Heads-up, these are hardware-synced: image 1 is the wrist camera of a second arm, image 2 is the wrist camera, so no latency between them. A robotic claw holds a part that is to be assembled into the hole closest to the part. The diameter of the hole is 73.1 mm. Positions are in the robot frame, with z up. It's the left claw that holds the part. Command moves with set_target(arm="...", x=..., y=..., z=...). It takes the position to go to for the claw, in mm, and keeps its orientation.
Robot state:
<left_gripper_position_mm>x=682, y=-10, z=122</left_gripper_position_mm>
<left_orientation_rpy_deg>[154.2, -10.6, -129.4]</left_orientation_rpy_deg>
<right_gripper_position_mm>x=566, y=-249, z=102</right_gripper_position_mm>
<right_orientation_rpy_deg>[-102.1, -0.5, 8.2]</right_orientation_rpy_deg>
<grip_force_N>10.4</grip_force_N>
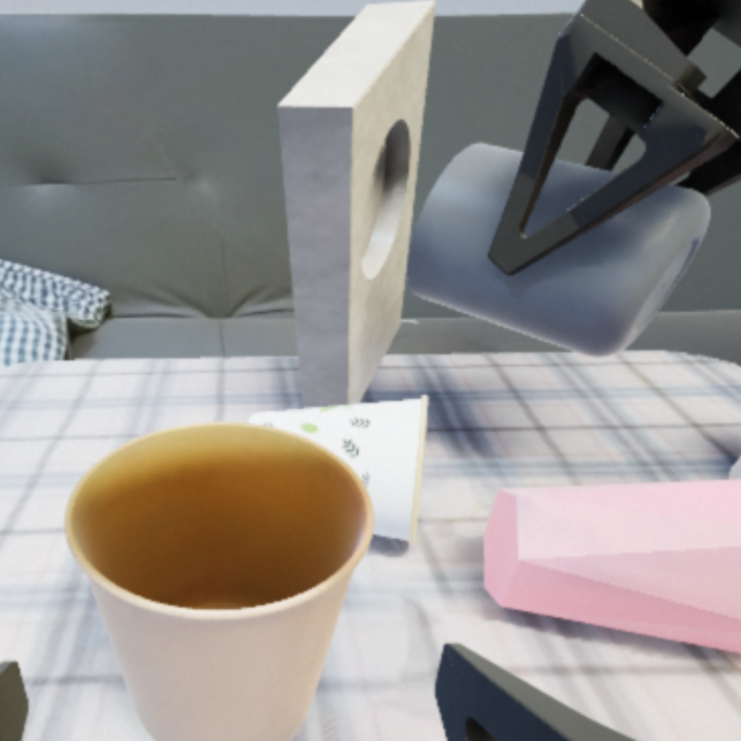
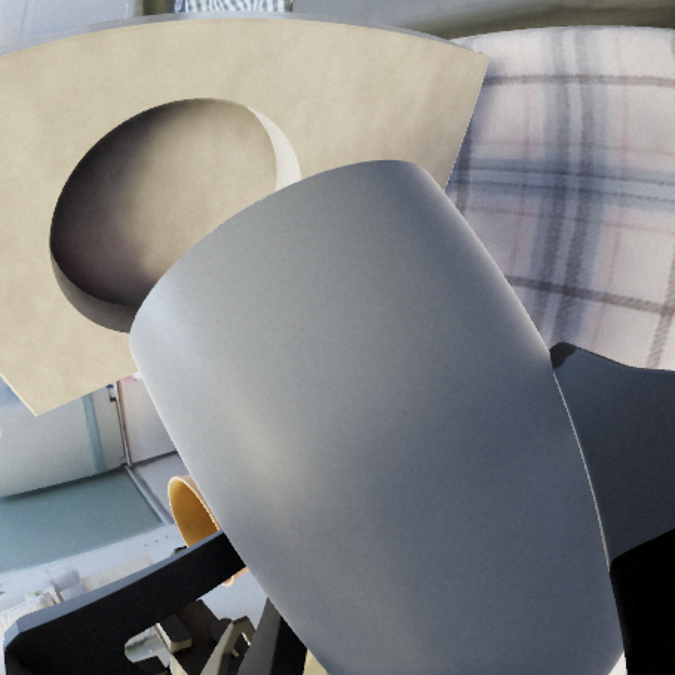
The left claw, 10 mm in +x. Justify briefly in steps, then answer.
Now at x=682, y=-10, z=122
Move by x=10, y=0, z=0
x: 682 + 10 = 692
y: -10 + 0 = -10
z: 122 + 0 = 122
Answer: set_target(arm="left", x=692, y=-10, z=122)
